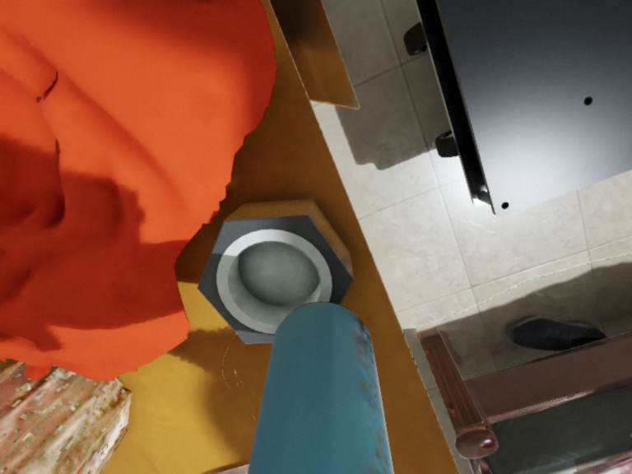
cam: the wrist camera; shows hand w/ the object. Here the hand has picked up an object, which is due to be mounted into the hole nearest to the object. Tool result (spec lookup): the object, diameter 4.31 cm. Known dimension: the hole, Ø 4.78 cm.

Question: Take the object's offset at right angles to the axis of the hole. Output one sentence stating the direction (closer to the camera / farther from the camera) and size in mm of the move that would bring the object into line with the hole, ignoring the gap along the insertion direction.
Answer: Move it 8.4 mm closer to the camera.
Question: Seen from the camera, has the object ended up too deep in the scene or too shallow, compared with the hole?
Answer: Too deep
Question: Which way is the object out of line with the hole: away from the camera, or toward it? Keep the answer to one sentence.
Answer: It is out of line away from the camera.
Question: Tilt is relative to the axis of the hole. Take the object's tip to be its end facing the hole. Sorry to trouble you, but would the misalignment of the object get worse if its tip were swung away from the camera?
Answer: No
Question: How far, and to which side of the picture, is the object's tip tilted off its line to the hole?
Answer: 2.0° to the left
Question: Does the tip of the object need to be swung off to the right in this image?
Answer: Yes.
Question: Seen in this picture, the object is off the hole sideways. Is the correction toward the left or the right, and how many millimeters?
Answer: Toward the left, 27.7 mm
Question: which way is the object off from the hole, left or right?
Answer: right
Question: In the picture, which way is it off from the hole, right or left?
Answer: right
